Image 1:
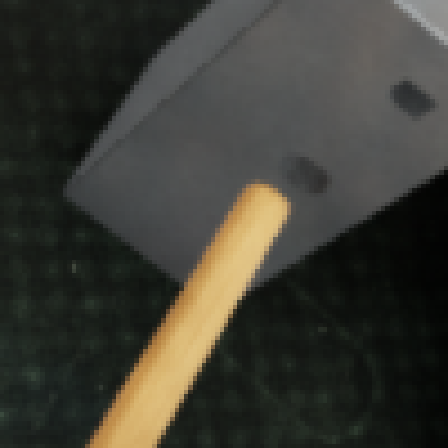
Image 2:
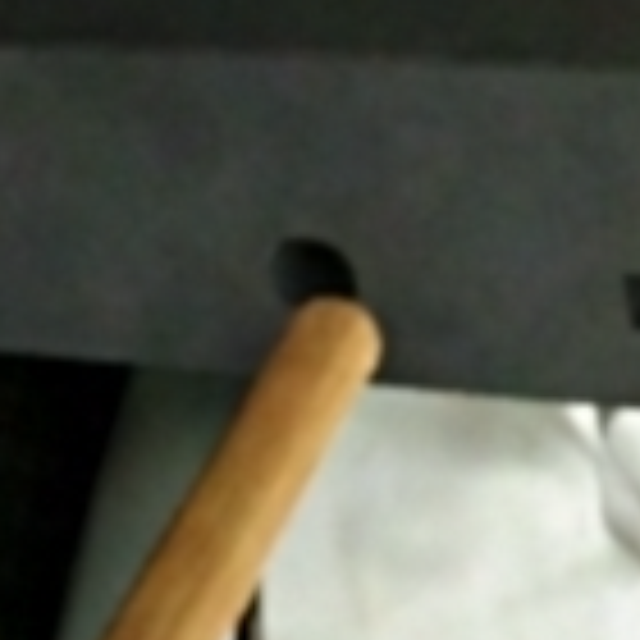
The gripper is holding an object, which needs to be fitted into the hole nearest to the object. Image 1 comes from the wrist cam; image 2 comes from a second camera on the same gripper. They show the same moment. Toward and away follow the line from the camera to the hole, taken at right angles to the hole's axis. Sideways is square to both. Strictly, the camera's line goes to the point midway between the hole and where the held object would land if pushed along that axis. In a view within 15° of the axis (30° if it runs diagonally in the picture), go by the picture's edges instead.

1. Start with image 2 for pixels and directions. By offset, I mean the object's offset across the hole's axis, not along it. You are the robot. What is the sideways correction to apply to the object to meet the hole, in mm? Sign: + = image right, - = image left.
-3.2 mm
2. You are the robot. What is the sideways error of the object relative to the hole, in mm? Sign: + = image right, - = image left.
+3.2 mm
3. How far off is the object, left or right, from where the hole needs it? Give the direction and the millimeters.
3.2 mm right
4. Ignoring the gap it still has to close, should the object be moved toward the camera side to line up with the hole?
No
